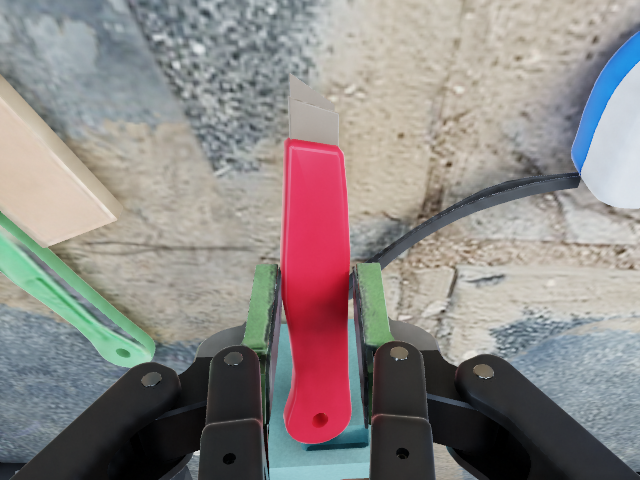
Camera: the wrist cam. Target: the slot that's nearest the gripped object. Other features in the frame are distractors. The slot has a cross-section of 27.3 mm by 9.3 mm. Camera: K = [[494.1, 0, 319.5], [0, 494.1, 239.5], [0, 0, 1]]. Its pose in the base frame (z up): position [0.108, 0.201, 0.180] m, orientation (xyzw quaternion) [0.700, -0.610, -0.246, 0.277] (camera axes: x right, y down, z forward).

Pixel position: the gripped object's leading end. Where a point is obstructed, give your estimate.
(318, 437)
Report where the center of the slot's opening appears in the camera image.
(335, 437)
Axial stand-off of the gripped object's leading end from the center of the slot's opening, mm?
2.9 mm
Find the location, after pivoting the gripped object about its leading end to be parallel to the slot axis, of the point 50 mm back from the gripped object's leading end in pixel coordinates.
(301, 368)
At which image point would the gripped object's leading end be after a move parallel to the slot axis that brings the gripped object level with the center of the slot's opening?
(318, 440)
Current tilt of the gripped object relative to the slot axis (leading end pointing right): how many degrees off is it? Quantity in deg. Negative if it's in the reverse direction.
-7
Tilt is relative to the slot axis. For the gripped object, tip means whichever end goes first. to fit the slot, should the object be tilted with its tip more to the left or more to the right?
right
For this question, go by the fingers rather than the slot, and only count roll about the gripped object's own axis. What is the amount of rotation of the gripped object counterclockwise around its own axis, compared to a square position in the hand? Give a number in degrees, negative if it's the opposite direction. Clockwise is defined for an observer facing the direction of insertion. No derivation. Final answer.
13
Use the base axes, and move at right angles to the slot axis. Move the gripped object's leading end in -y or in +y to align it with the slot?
-y
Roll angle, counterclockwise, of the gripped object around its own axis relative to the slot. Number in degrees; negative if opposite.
13
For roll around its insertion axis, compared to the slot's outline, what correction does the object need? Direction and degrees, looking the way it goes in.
Clockwise 13°
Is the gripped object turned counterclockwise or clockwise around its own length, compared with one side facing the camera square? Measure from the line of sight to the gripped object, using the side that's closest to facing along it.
counterclockwise
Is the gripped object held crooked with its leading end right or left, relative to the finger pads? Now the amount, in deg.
0°
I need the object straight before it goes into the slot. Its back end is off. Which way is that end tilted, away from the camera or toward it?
Away from the camera.
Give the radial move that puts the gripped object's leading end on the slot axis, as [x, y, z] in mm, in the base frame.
[1.5, -6.3, -0.8]
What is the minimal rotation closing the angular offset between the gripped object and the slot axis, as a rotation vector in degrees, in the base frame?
[3, -14, 5]
